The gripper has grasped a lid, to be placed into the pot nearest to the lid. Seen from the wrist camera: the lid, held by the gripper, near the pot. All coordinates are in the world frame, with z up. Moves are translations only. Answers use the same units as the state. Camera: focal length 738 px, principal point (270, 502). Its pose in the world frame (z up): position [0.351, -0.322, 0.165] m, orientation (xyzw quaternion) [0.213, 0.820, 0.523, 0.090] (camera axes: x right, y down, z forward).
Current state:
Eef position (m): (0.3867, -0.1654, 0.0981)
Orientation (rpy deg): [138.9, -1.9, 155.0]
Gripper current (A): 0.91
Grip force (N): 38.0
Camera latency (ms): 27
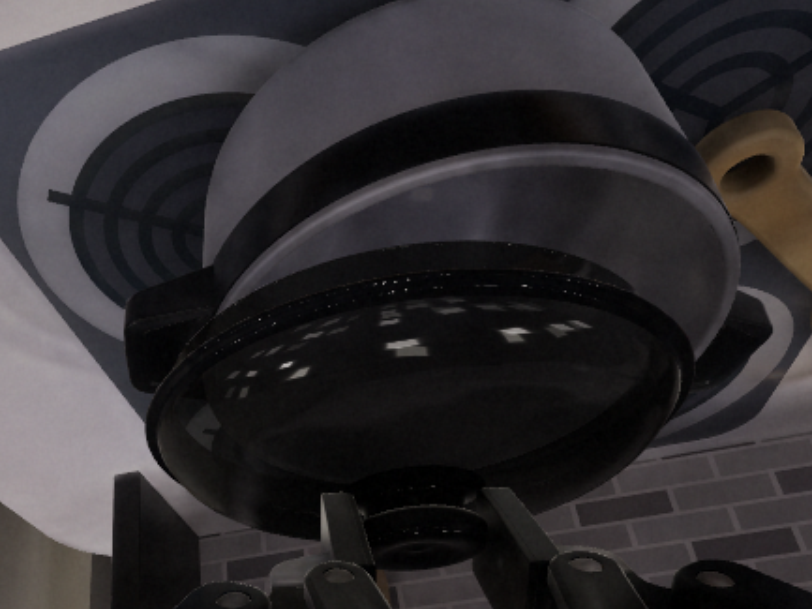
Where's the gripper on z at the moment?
0.0981 m
